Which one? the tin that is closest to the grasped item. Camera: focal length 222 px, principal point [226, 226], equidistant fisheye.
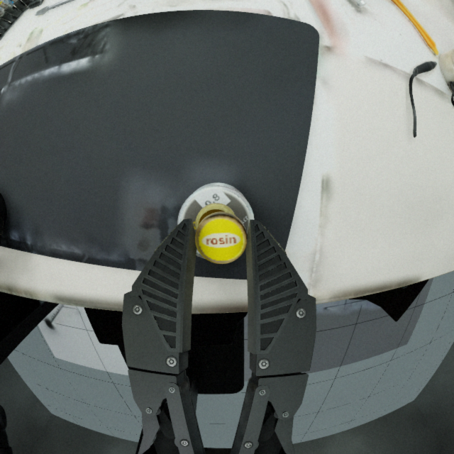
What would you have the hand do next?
Shift the grasped item 4 mm left and 1 mm toward the top of the picture. Then slide it straight on.
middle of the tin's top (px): [215, 226]
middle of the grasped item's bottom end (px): [221, 236]
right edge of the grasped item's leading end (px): [246, 236]
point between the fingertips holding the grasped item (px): [221, 231]
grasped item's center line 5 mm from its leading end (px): [221, 238]
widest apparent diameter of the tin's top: 39 px
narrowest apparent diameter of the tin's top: 38 px
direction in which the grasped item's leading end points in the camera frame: [0.00, -0.26, 0.96]
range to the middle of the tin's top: 15.1 cm

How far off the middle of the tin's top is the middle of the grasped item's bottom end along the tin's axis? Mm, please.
Hard to tell when looking along the axis: probably 11 to 27 mm. A look from the side would help.
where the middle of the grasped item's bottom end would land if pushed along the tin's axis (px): [221, 227]
